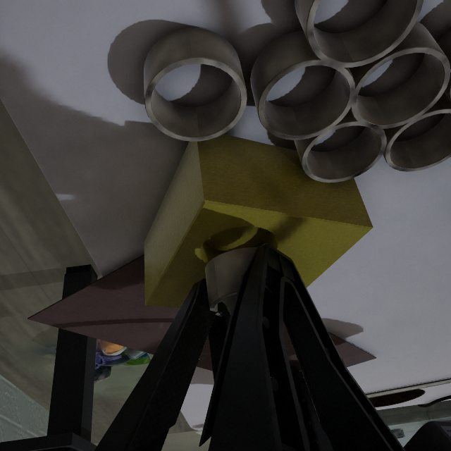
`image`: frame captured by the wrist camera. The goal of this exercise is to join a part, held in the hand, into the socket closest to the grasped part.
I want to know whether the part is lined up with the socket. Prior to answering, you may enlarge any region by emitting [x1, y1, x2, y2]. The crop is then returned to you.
[180, 180, 320, 320]
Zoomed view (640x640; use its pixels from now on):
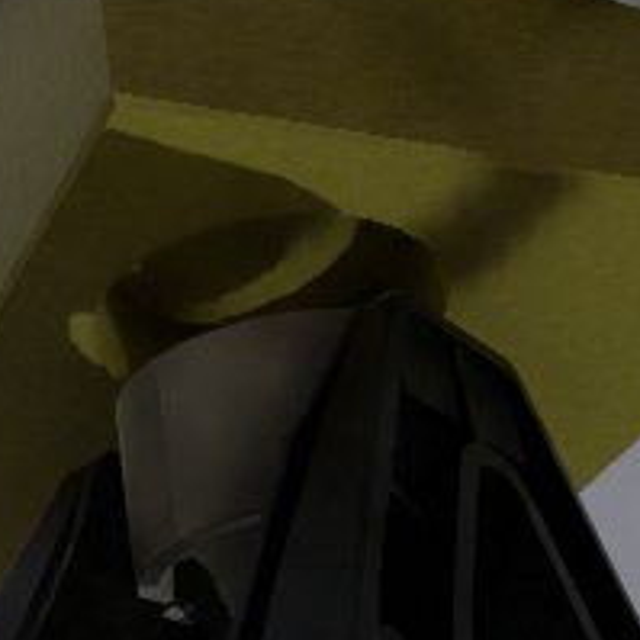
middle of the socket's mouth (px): (271, 318)
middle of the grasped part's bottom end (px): (295, 391)
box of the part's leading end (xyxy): [116, 307, 474, 463]
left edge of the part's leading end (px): (117, 419)
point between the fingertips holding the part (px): (304, 443)
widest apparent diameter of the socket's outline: 360 px
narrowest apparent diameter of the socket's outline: 189 px
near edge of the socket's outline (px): (253, 216)
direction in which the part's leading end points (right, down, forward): [-0.12, -0.86, 0.49]
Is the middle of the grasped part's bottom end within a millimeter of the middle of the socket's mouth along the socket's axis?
no
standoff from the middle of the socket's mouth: 7 mm
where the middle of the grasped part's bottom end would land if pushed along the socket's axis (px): (282, 313)
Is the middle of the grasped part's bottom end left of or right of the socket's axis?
right
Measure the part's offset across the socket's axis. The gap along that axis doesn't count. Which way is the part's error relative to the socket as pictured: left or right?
Right
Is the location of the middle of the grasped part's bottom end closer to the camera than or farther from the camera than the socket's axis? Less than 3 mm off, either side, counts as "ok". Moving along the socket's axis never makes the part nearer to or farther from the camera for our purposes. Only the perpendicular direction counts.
ok
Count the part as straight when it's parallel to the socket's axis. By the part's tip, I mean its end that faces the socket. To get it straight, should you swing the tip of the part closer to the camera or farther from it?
farther
